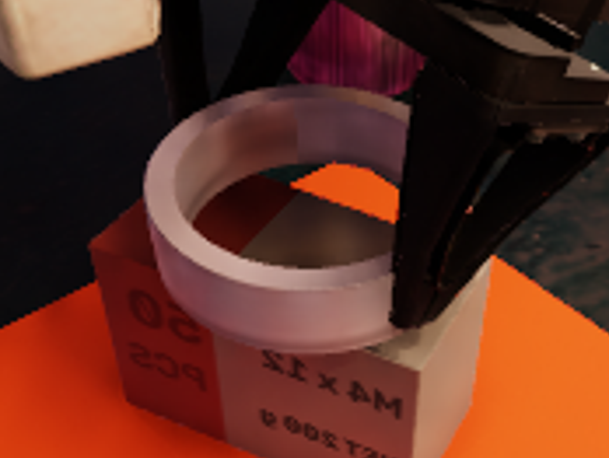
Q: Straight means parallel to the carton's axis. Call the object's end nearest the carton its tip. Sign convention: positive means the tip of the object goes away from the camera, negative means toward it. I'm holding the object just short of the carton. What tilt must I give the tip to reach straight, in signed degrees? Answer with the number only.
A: -2
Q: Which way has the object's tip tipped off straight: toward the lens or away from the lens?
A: Away from the lens, by 2°.
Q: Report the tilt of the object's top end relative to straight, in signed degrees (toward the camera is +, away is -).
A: +2°
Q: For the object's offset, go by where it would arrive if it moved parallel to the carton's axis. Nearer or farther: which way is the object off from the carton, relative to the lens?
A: Nearer
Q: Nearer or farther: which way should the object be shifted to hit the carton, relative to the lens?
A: Farther
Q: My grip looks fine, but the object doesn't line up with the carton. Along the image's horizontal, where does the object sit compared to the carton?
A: To the right of it.
